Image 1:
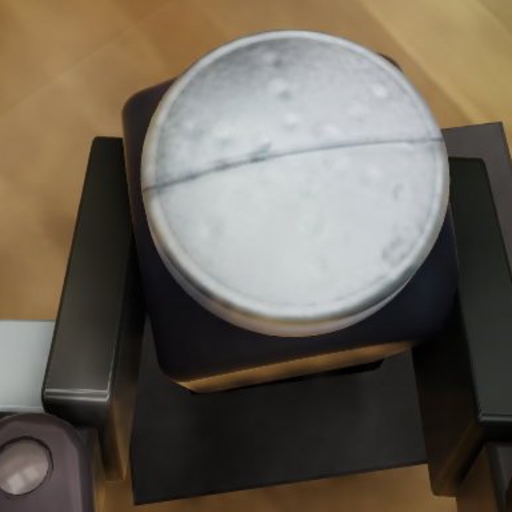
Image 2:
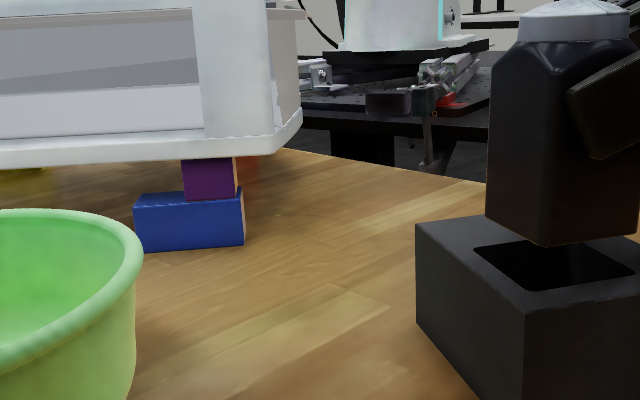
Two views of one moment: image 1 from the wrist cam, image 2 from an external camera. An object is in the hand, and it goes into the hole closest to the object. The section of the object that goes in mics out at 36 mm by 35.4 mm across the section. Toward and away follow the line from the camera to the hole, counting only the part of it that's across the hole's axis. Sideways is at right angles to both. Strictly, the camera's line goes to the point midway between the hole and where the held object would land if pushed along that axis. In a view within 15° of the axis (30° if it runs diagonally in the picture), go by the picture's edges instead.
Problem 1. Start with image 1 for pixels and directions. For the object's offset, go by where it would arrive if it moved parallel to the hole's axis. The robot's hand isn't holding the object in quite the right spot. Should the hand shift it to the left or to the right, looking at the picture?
It should shift it to the right.
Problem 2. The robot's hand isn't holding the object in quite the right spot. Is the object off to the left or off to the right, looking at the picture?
It's off to the left.
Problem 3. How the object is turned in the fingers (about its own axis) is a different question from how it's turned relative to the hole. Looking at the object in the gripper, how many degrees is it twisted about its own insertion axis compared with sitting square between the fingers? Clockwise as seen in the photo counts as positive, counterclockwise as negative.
-13°
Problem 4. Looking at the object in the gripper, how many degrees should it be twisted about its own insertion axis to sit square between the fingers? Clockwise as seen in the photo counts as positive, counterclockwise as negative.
13°
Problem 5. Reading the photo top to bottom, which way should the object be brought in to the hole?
Toward the top
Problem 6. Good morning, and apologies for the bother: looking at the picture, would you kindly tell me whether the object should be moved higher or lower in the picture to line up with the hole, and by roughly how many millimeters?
Higher, by 1.6 mm
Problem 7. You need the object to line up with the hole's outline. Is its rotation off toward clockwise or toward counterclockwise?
It's off toward counterclockwise.
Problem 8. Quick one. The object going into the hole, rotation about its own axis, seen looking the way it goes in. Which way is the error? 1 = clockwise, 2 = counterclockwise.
2
